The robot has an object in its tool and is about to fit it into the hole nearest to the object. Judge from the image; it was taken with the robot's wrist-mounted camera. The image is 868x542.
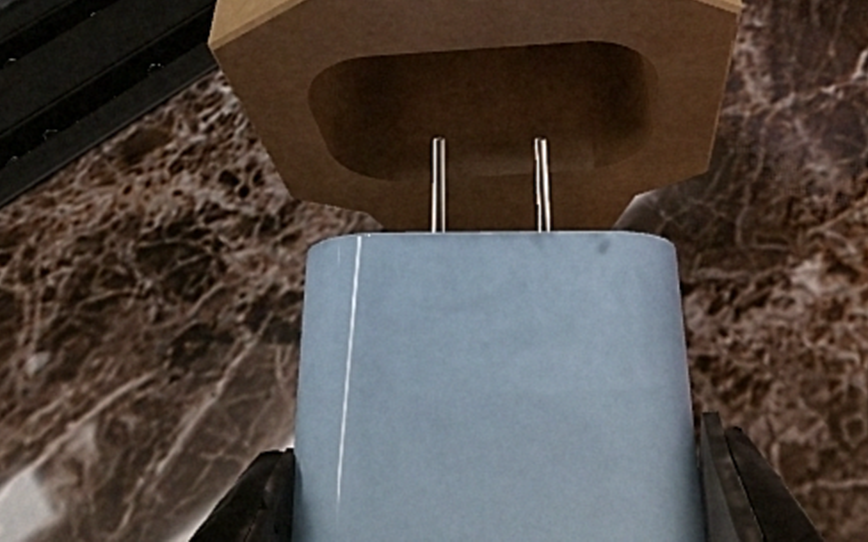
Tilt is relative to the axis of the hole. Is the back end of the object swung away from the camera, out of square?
Yes
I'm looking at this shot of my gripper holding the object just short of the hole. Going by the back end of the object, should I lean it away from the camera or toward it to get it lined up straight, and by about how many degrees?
Toward the camera, 11°
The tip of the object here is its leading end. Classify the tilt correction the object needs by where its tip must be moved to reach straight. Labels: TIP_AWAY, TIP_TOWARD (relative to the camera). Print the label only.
TIP_AWAY
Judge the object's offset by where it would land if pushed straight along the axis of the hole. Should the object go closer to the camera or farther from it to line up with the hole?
Closer
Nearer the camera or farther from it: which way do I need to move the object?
Nearer the camera.
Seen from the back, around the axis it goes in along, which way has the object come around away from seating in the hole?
Clockwise
